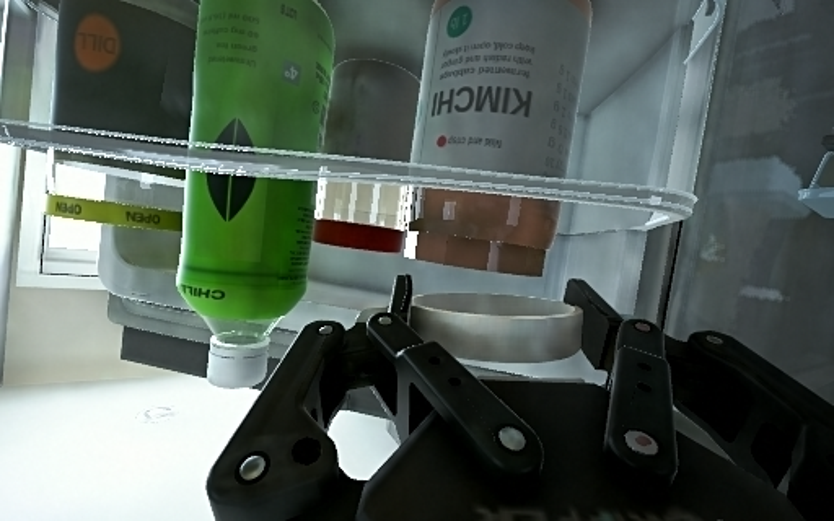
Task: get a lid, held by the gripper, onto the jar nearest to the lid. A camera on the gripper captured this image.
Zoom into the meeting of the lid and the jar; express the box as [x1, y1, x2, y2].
[330, 110, 710, 490]
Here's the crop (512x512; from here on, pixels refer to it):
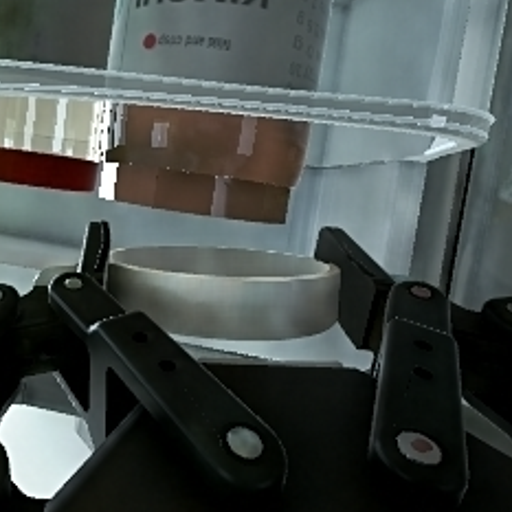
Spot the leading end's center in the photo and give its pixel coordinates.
[214, 258]
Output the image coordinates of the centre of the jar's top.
[190, 208]
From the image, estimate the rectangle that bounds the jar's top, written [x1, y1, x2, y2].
[100, 196, 283, 224]
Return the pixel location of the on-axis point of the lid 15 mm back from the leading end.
[213, 304]
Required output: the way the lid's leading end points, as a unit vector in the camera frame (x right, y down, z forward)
[0.03, -1.00, -0.02]
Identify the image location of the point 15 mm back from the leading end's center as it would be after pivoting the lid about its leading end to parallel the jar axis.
[207, 303]
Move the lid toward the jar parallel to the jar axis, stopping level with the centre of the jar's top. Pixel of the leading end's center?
[220, 216]
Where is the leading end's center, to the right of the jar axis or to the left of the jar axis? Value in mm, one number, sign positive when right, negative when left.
10.7
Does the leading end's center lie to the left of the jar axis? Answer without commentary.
No
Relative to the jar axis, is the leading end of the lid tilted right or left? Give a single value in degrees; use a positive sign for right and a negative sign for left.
-6.5
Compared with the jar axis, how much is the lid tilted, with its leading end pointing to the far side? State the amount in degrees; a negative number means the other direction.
0.5
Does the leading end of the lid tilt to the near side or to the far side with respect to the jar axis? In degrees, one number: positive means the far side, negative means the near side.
0.5
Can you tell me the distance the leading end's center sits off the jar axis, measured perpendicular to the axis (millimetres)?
22.4 mm
